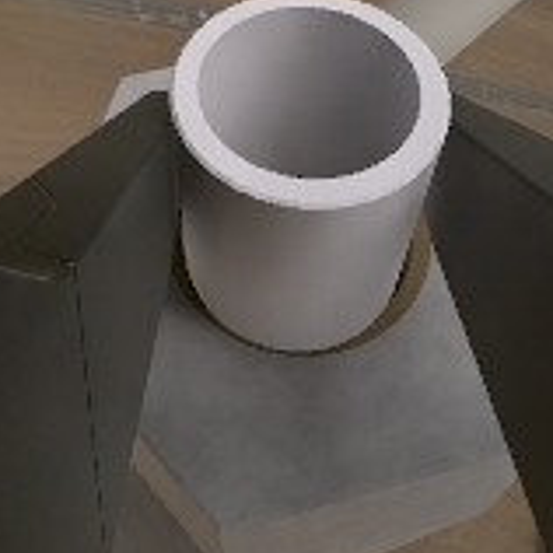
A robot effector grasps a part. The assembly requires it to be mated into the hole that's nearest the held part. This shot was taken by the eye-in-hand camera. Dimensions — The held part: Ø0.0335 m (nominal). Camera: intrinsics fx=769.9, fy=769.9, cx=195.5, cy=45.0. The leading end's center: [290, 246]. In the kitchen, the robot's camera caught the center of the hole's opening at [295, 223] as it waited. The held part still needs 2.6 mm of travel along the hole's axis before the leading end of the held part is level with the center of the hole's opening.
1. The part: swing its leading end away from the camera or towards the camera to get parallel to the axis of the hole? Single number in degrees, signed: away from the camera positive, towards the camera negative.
+0.3

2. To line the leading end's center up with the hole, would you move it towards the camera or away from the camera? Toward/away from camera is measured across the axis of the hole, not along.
Away

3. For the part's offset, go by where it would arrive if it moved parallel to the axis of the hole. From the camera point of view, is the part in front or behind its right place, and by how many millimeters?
In front, 5.7 mm
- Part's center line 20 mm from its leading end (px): [298, 178]
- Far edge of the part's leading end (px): [296, 159]
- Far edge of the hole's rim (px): [301, 130]
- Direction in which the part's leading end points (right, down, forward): [0.04, 0.67, 0.74]
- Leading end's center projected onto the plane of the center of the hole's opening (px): [290, 254]
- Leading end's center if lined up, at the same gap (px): [296, 215]
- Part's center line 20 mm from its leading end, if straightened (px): [295, 178]
